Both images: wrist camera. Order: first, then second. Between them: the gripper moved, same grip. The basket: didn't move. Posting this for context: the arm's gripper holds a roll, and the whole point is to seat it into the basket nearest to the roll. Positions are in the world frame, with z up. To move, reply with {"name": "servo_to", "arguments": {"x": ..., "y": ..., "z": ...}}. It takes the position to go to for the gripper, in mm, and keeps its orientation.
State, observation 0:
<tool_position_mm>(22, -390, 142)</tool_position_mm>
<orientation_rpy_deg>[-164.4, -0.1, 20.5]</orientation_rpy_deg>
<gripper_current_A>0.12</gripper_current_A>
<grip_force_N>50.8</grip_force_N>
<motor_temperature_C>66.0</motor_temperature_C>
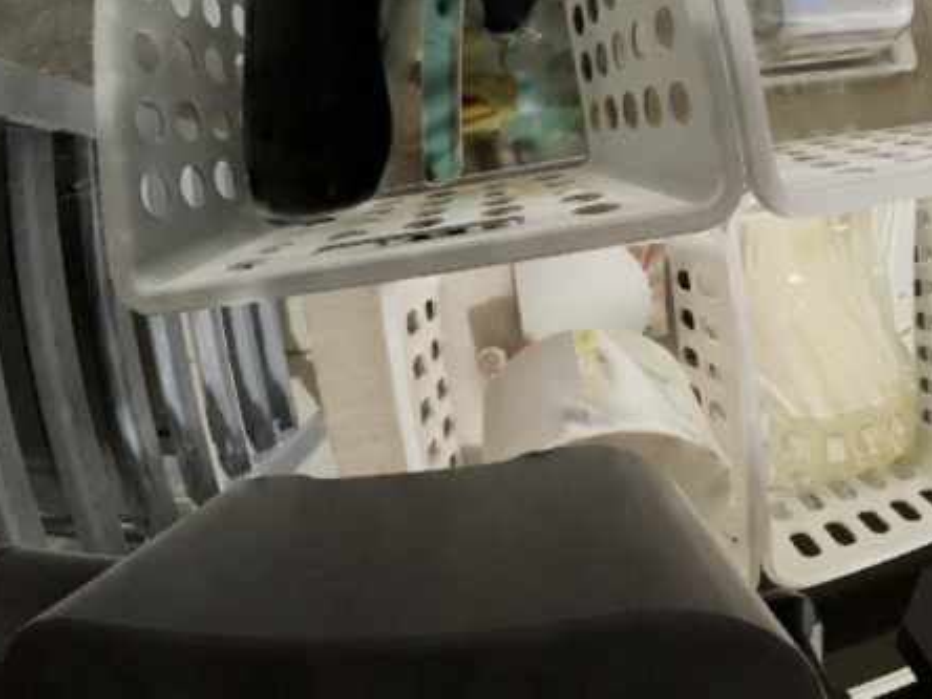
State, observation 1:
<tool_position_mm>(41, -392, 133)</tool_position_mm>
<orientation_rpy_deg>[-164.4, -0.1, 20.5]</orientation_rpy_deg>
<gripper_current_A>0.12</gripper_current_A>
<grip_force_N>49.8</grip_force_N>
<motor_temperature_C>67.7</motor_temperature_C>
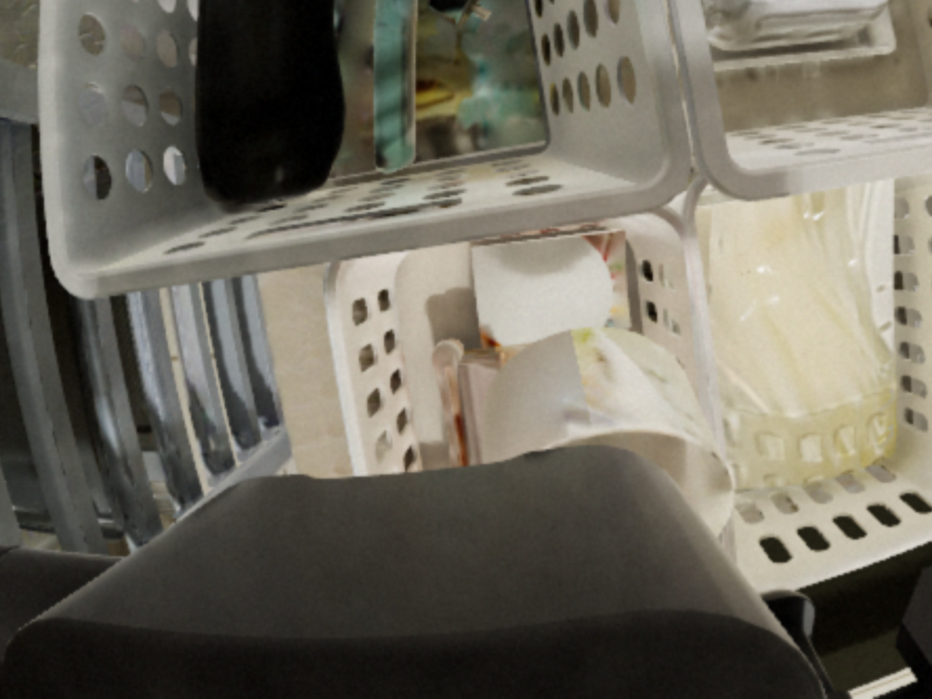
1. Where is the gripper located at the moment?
(41, -392, 133)

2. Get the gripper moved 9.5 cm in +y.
{"name": "servo_to", "arguments": {"x": 41, "y": -297, "z": 133}}
